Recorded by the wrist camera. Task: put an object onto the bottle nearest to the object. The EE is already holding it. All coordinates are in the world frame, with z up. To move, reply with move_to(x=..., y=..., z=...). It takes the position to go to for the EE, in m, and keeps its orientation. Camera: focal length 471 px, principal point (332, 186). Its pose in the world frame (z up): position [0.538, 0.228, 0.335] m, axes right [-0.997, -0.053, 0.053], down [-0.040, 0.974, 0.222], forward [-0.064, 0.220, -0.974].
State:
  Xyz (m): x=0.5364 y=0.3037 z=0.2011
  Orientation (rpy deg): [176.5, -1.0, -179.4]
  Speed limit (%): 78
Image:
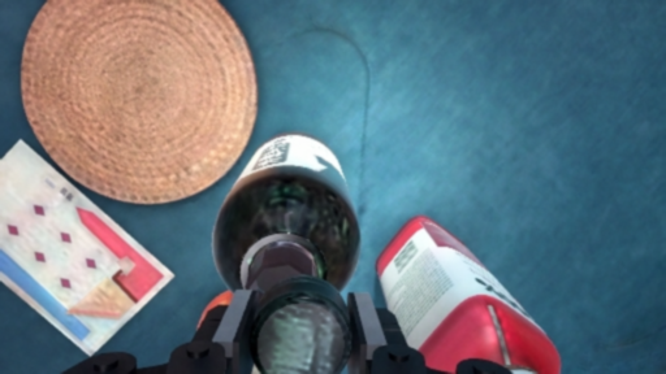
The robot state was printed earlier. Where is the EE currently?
x=0.5364 y=0.3037 z=0.2011

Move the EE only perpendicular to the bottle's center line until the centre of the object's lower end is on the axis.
move_to(x=0.5435, y=0.2995, z=0.2011)

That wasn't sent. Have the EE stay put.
move_to(x=0.5364, y=0.3037, z=0.2011)
